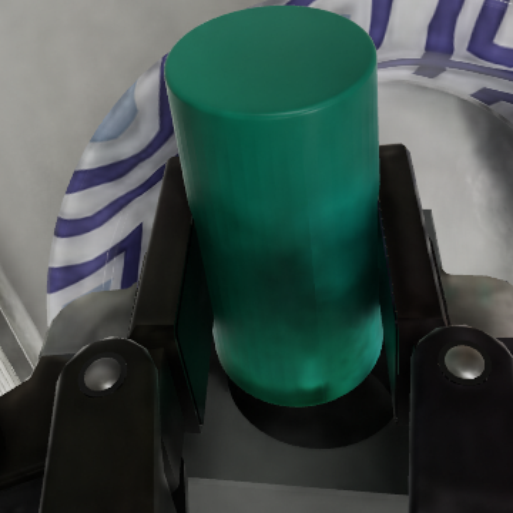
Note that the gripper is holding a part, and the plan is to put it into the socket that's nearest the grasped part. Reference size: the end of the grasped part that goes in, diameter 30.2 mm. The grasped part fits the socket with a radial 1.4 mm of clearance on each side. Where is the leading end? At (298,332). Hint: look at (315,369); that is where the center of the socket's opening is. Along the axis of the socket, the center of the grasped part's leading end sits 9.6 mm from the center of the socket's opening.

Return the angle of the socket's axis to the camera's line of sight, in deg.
42.3°
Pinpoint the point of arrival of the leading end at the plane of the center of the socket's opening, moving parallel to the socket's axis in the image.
(297,371)
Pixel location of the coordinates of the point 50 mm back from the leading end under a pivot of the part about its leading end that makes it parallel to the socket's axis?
(301,86)
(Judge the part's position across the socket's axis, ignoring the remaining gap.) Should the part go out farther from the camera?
Yes
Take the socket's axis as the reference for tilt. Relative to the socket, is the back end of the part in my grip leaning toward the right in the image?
No
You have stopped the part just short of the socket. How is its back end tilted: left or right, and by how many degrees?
Left, 3.9°
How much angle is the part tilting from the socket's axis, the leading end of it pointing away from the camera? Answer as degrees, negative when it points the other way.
6.2
